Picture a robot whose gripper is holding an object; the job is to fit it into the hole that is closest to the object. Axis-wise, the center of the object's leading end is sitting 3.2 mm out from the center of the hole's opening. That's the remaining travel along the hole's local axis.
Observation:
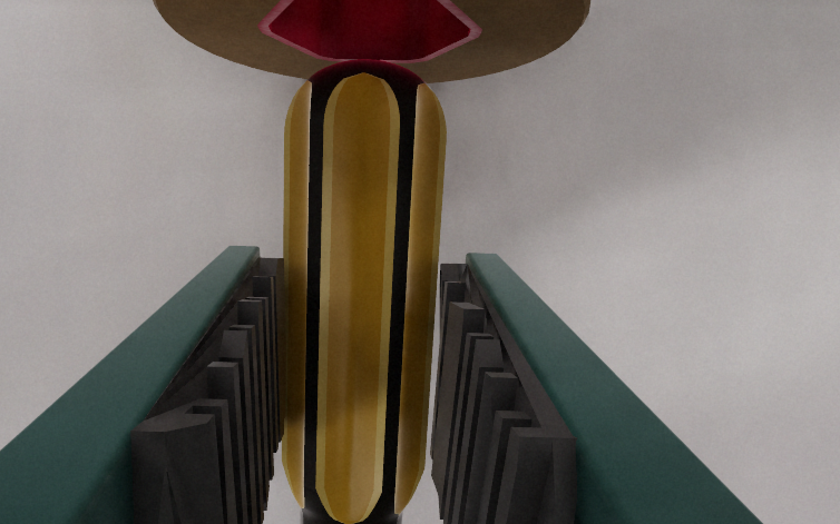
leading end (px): [367, 64]
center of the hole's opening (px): [368, 31]
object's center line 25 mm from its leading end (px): [360, 265]
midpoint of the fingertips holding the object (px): [359, 338]
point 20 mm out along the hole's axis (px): [362, 201]
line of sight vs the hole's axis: 72°
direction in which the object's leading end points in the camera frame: [0.03, -0.98, -0.22]
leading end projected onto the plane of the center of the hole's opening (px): [368, 37]
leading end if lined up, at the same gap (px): [367, 59]
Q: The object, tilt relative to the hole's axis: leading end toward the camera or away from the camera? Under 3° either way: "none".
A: none
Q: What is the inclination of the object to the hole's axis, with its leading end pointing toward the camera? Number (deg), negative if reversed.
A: 1
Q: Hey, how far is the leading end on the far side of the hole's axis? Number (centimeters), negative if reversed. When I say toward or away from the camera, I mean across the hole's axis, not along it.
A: 0.2
